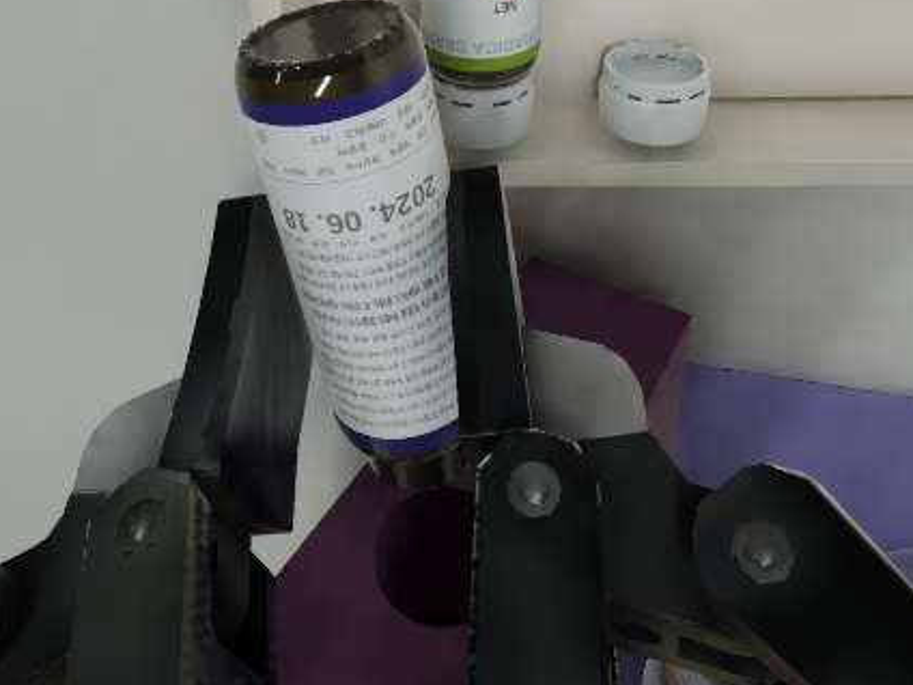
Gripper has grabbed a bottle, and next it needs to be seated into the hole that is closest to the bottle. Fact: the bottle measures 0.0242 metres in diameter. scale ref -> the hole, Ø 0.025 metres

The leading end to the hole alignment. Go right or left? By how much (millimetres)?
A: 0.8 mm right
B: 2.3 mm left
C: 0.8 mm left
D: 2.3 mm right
D
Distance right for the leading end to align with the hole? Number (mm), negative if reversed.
2.3
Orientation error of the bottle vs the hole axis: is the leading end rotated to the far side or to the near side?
near side
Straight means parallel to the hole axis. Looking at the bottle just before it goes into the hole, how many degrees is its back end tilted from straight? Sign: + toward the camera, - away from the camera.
-4°
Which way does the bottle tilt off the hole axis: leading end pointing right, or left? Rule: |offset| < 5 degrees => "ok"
right
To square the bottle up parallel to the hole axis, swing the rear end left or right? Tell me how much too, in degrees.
right, 8 degrees
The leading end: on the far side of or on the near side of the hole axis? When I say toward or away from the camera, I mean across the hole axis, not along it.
near side
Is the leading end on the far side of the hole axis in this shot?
no
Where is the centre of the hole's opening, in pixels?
[444, 552]
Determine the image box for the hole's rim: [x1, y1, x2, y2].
[372, 487, 516, 627]
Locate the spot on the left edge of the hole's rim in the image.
[372, 556]
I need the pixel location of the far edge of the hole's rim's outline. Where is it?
[440, 487]
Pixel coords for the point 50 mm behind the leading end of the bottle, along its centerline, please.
[355, 167]
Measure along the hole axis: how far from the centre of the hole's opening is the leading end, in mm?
30.3 mm
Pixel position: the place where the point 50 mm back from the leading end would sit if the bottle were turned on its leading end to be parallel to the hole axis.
[408, 174]
